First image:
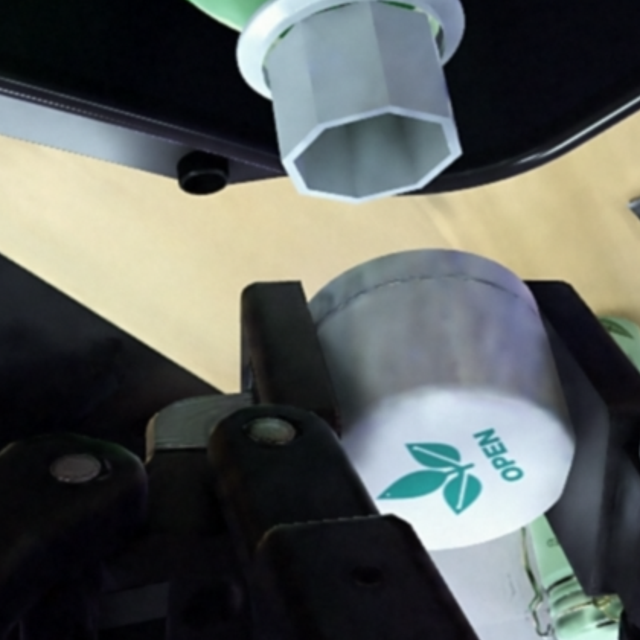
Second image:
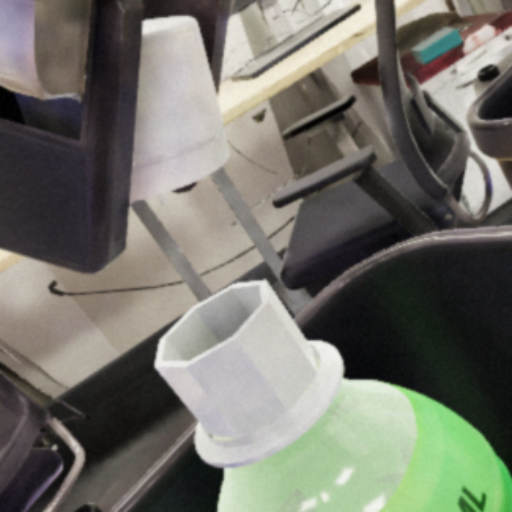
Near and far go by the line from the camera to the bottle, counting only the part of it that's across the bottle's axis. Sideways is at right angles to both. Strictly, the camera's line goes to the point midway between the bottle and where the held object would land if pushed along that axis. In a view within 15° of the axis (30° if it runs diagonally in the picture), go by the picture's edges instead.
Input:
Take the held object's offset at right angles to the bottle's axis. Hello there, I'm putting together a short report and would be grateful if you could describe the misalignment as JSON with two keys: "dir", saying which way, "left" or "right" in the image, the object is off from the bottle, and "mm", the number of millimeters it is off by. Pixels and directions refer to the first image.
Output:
{"dir": "right", "mm": 0.8}

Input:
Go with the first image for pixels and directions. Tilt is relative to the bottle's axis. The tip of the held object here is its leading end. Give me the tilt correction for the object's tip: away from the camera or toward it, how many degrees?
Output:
Toward the camera, 19°

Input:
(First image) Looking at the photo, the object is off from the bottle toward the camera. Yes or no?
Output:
Yes

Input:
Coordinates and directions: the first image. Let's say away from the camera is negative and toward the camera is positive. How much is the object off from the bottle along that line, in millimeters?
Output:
+5.0 mm
